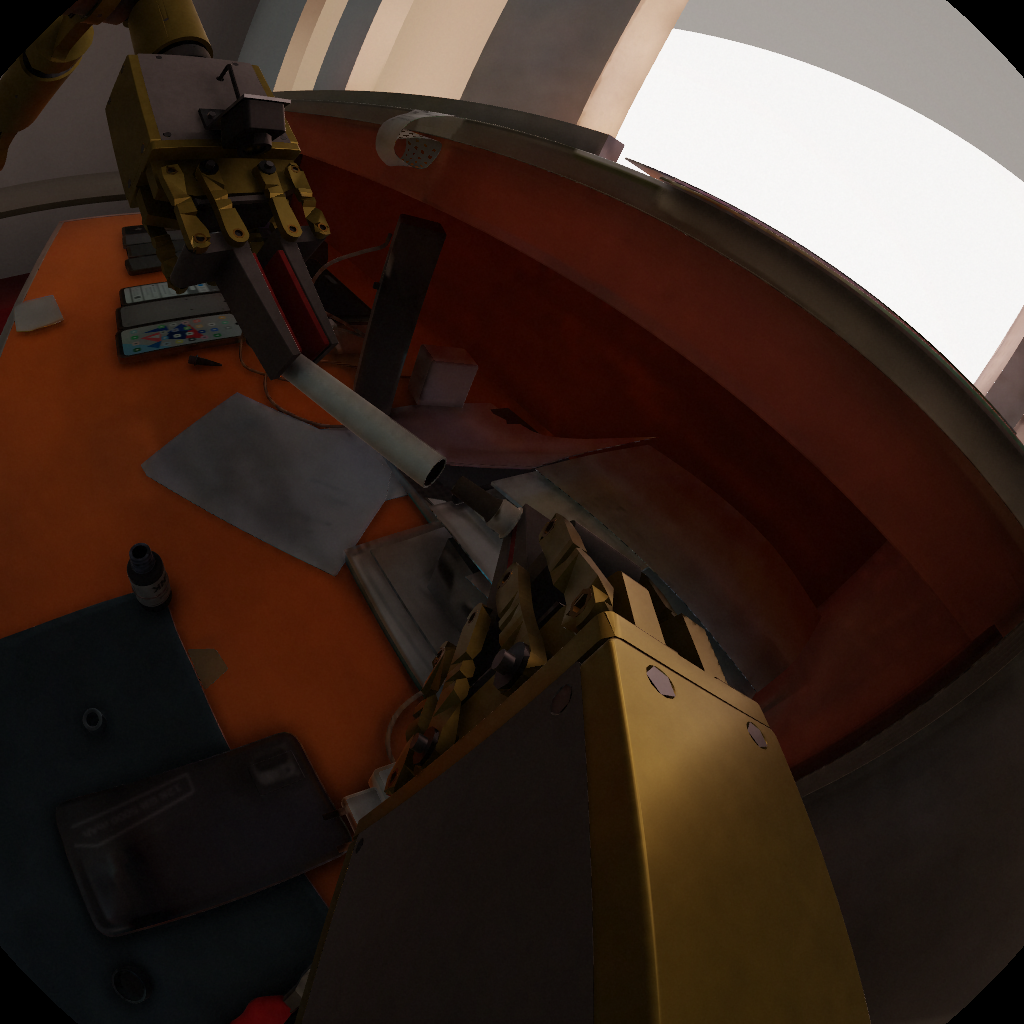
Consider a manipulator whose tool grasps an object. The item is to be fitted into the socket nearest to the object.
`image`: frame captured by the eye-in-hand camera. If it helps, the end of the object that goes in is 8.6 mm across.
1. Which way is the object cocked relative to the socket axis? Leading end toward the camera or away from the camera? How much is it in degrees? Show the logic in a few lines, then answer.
If it were straight, the object would be seen about 76° from end-on
It's seen about 94° from end-on
Its back end leans 94 - 76 = 18° away from the camera, so its leading end points toward the camera
Answer: 18 degrees toward
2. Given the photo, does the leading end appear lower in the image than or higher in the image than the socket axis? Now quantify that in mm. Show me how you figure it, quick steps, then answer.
Leading end at [456, 483], socket at [435, 472]
Gap along the axis ≈ 10.2 mm
Pushed straight in, it lands at [436, 468]
Its miss has a component of 4.1 px up in the image
Scale that way ≈ 2.52 px/mm
Offset = 4.1 / 2.52 = 1.6 mm
Answer: 1.6 mm higher
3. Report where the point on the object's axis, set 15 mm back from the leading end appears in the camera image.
[486, 505]
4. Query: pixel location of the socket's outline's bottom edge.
[425, 486]
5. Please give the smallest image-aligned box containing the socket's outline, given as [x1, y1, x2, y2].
[424, 459, 445, 486]
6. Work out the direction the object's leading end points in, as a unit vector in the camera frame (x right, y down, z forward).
[-0.79, -0.58, -0.21]
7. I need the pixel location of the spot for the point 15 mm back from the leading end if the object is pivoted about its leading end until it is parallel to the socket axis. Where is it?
[486, 505]
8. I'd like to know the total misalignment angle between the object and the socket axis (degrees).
19
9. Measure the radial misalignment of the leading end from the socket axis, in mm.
2.9
